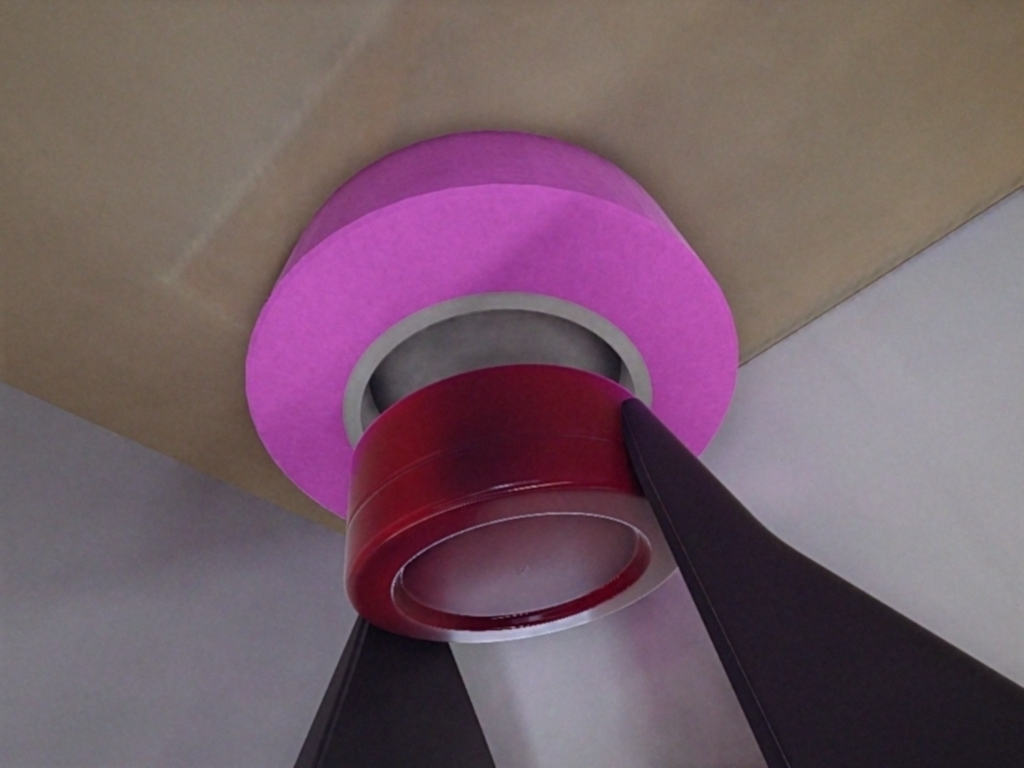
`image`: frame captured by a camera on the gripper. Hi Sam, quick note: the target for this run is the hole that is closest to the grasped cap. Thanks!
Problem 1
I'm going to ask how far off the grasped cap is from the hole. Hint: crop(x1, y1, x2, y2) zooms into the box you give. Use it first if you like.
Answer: crop(160, 50, 760, 650)
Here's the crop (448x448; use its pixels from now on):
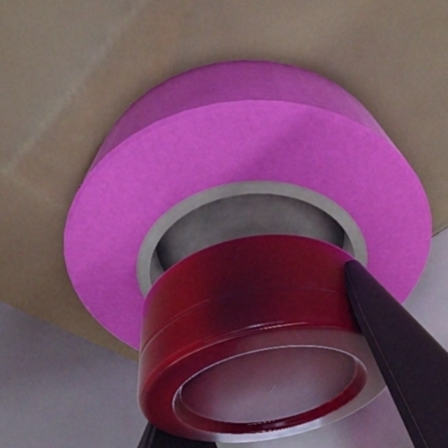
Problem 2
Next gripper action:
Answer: Swing the grasped cap's back end 3.4° left and 4.7° to the near side, pivoting on its leading end. Move the grasped cap 2.1 mm to the far side. Then push it straight in.
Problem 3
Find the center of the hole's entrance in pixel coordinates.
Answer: [254, 279]
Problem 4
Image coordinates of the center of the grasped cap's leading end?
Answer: [258, 314]
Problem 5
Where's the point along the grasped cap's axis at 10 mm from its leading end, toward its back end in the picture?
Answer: [266, 360]
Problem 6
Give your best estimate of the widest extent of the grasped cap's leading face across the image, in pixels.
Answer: 228
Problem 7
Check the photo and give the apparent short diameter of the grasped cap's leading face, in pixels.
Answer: 133
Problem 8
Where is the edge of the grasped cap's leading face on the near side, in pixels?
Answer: [252, 234]
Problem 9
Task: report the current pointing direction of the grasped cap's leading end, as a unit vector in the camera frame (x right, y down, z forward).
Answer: [-0.15, -0.71, 0.69]
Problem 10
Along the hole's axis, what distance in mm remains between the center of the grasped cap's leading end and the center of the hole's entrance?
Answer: 11.9 mm
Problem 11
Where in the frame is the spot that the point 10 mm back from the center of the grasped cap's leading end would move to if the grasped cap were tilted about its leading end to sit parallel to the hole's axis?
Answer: [262, 358]
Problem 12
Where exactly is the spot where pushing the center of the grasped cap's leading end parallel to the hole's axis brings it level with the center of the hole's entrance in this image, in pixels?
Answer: [254, 273]
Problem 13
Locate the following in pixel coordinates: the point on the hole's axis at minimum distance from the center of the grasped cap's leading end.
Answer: [258, 321]
